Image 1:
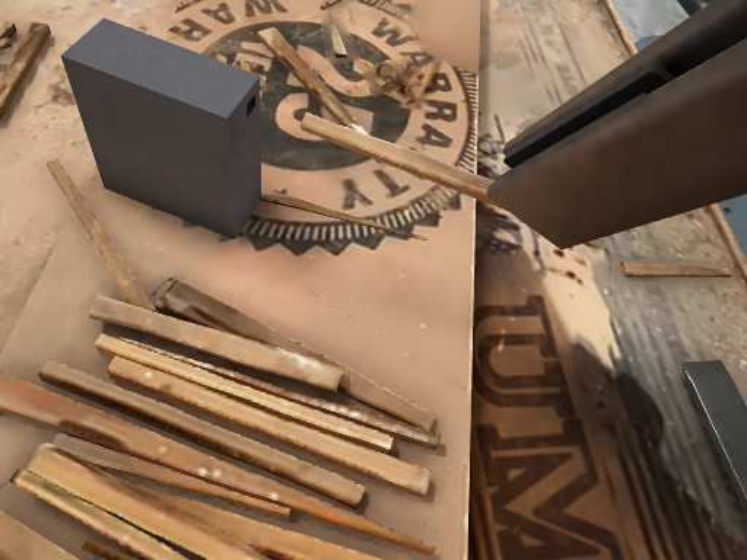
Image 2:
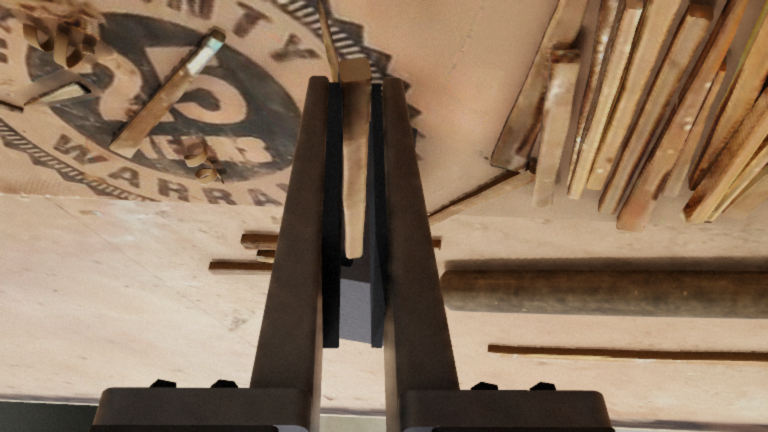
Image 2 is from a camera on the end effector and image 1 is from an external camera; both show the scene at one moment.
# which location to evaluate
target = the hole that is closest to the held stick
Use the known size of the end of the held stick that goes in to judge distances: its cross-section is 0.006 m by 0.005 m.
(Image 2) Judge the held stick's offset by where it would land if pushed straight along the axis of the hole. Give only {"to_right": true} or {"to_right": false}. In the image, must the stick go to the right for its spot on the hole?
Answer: {"to_right": false}
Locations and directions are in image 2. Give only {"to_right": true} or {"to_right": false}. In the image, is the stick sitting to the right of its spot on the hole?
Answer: {"to_right": true}
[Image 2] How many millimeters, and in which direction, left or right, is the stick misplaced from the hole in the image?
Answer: 3.2 mm, right
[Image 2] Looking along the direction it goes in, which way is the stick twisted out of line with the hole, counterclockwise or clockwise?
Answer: It's twisted 20° counterclockwise out of line.
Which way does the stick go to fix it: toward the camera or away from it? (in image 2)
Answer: Away from the camera, 7.6 mm.
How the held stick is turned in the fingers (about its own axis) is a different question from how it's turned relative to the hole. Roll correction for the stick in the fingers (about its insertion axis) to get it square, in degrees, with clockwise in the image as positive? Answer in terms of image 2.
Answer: 9°
